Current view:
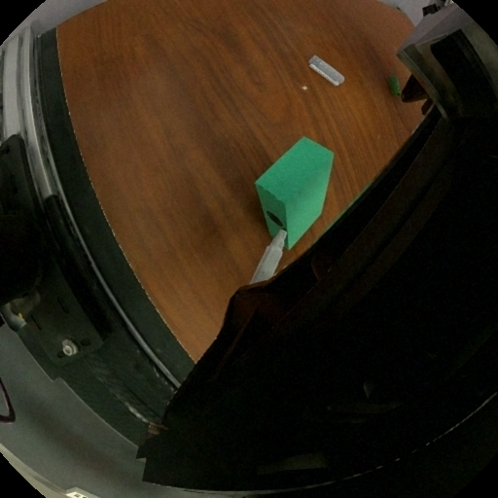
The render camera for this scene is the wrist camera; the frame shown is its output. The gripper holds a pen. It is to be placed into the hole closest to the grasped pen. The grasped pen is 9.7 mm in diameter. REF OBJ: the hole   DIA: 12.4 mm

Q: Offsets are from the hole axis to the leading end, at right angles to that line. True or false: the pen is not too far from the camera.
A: True

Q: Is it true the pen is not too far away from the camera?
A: Yes

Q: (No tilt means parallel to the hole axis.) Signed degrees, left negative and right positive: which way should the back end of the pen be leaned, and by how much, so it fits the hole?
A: -16°

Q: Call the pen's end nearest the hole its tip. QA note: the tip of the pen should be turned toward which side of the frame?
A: Right

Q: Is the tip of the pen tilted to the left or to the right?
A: The tip is tilted to the left.

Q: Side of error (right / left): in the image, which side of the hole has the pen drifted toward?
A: Right

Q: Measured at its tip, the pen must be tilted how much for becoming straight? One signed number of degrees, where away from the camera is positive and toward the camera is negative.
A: -12°

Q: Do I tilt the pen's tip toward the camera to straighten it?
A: Yes.
